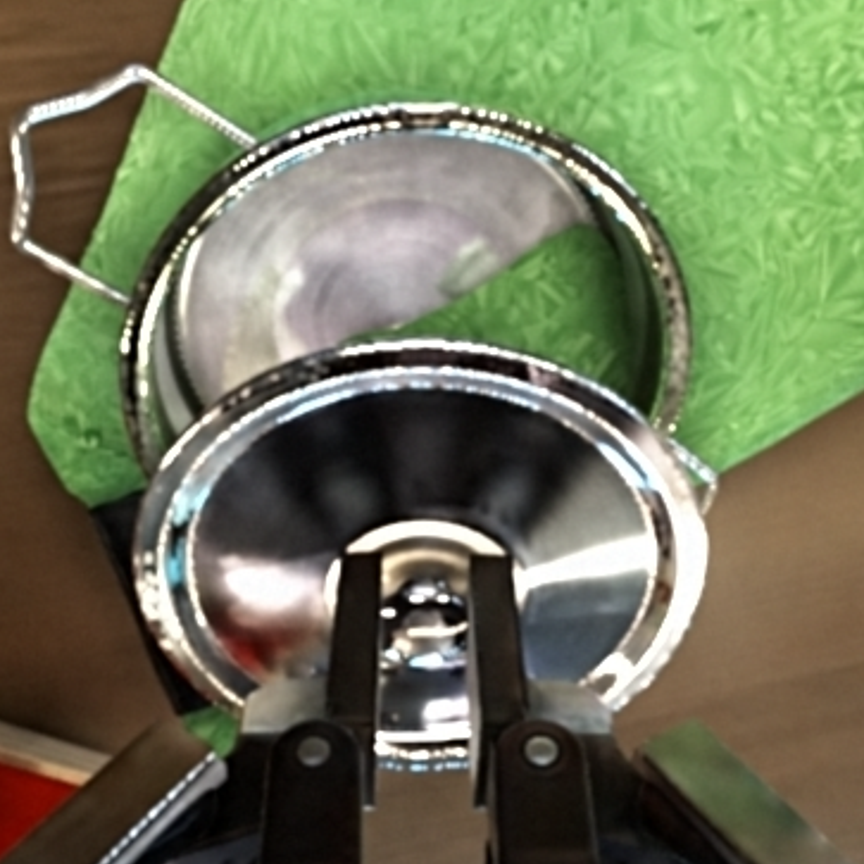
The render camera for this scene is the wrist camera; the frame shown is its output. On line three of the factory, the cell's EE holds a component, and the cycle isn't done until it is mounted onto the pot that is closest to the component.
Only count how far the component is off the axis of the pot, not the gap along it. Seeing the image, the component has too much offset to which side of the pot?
The left
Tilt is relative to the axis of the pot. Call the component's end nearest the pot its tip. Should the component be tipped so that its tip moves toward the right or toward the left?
Its tip should move toward the left.
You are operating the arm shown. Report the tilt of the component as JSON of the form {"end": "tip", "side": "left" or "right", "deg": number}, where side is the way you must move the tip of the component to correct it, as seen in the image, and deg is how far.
{"end": "tip", "side": "left", "deg": 8.0}
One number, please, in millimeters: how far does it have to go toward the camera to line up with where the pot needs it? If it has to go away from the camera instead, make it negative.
+29.4 mm
